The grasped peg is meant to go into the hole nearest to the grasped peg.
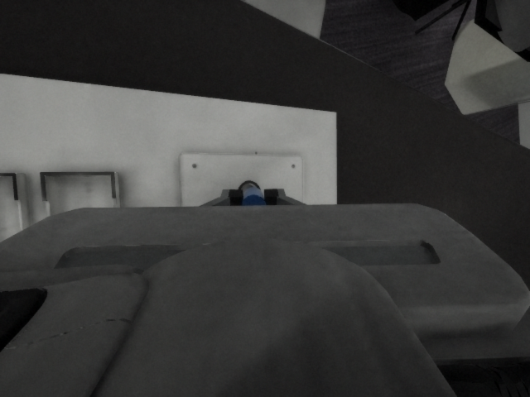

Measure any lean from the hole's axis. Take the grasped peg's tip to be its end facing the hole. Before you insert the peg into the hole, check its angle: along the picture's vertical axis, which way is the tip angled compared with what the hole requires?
Up

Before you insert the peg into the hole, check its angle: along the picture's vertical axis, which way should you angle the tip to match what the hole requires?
Down

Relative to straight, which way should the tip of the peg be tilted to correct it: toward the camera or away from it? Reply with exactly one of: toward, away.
toward

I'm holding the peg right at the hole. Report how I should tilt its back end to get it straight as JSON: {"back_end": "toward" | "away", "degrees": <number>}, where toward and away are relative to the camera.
{"back_end": "away", "degrees": 20.7}

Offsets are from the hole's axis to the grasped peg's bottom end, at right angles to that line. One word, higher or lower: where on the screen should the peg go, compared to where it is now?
higher
